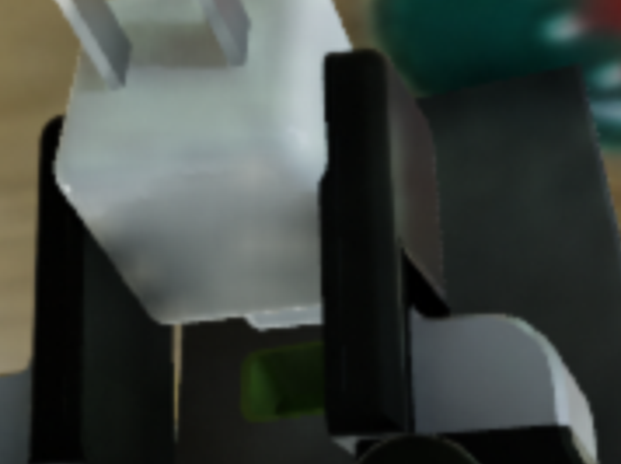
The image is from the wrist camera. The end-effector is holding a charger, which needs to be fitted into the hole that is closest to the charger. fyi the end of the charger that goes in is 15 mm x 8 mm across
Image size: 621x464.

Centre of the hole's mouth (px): (312, 377)
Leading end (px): (312, 302)
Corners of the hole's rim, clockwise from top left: (250, 356), (376, 336), (380, 400), (249, 418)
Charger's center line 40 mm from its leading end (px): (191, 76)
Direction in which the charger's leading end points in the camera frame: [0.41, 0.65, 0.64]
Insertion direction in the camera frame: [0.40, 0.66, 0.64]
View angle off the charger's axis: 38°
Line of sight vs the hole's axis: 36°
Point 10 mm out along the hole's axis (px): (288, 331)
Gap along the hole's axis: 9.3 mm
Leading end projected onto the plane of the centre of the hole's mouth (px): (334, 345)
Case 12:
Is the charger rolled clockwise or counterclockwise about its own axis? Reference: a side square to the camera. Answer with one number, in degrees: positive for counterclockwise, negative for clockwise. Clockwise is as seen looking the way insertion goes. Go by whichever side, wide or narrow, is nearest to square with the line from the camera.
-25
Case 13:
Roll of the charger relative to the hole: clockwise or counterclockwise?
Clockwise
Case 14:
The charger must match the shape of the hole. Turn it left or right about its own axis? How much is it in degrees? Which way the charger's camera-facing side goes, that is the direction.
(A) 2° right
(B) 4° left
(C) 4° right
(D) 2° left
C
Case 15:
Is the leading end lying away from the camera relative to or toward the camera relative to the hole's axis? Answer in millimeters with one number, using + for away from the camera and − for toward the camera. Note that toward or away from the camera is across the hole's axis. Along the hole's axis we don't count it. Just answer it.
2.8
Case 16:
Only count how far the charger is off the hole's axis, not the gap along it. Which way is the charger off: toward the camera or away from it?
Away from the camera, 2.8 mm.
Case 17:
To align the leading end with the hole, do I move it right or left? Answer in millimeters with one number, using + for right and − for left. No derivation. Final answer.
-4.2
